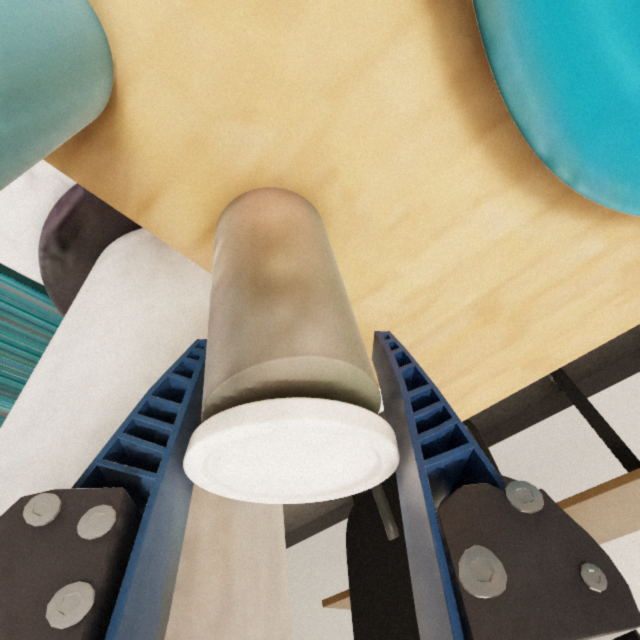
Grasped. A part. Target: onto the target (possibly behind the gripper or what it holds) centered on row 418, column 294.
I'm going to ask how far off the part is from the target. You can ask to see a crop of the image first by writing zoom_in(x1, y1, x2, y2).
zoom_in(150, 280, 460, 590)
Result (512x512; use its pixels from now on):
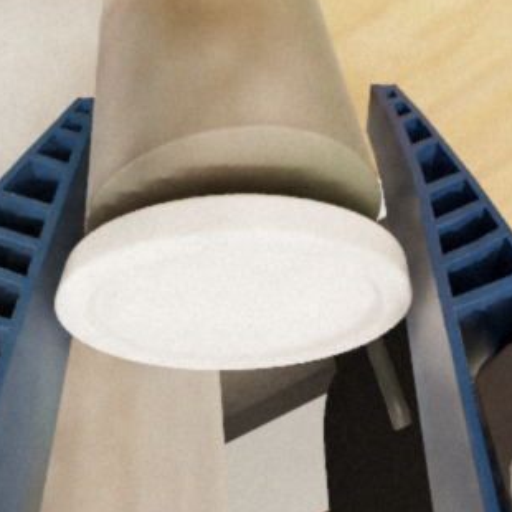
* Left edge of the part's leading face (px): (68, 284)
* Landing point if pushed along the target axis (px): (233, 239)
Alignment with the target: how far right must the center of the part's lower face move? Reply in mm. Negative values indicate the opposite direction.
1.0
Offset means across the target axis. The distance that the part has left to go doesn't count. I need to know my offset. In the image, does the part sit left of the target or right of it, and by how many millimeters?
Left of it, 1.0 mm
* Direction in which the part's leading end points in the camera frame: [-0.04, -0.74, 0.67]
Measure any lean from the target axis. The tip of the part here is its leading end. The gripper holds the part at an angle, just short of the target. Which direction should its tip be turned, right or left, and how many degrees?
Left, 7 degrees
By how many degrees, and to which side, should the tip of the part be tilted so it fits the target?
7° to the left
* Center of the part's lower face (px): (237, 277)
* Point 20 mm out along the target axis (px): (260, 388)
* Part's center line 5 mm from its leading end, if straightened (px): (242, 315)
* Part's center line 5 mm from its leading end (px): (237, 317)
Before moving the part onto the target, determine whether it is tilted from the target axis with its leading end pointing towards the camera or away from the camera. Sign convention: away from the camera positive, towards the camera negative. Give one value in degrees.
-6
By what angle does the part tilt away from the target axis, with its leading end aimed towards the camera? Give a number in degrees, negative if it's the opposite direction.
6
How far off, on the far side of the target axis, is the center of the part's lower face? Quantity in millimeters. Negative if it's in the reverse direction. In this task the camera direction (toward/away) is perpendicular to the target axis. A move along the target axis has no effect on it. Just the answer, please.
2.0
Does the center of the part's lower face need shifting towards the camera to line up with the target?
Yes
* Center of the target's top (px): (239, 229)
